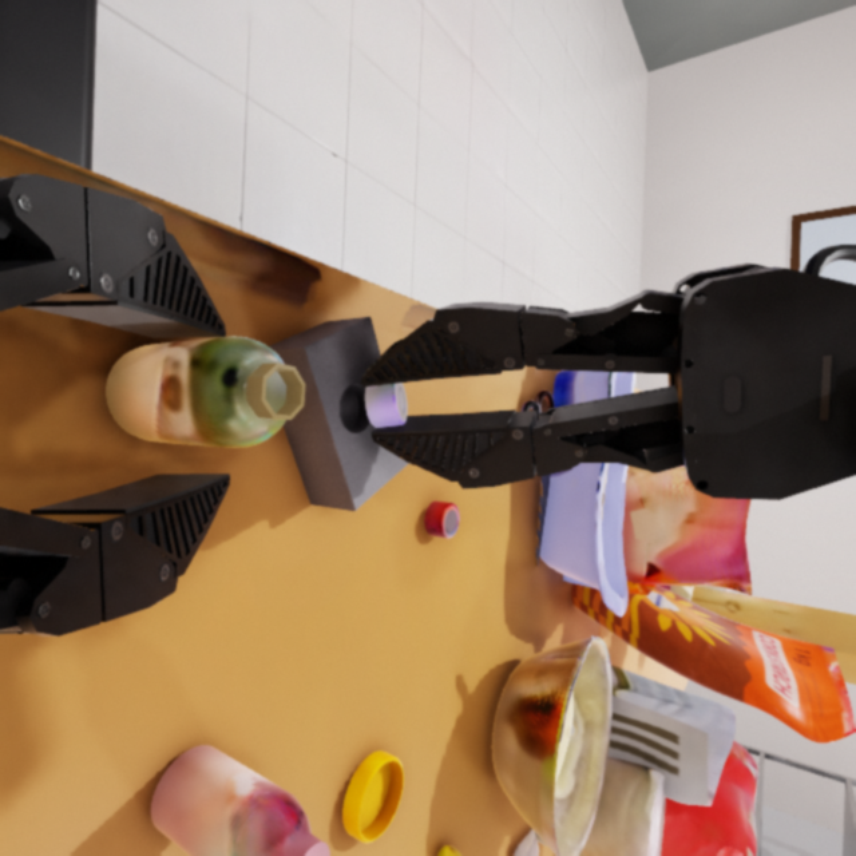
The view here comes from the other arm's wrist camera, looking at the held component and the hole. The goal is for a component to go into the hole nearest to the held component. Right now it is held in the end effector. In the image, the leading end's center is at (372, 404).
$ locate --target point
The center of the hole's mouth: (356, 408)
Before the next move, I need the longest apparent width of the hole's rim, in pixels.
50 px
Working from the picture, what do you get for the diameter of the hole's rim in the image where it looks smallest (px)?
33 px
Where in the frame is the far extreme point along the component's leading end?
(379, 405)
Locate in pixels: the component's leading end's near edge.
(364, 403)
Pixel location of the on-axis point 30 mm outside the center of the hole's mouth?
(406, 409)
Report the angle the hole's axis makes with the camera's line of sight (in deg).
48.5°
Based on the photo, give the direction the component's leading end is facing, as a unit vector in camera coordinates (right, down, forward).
[-0.97, 0.11, 0.21]
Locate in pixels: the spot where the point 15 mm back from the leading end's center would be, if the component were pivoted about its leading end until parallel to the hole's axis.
(396, 404)
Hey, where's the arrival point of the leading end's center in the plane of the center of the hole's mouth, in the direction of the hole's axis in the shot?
(364, 404)
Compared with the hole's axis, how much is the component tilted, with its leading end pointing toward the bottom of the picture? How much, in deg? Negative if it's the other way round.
7.2
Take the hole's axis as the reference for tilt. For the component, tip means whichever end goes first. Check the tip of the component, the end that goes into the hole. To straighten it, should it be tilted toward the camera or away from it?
Away from it
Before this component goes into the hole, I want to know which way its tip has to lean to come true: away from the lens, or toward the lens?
Away from the lens
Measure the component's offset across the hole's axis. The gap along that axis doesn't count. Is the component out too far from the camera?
Yes
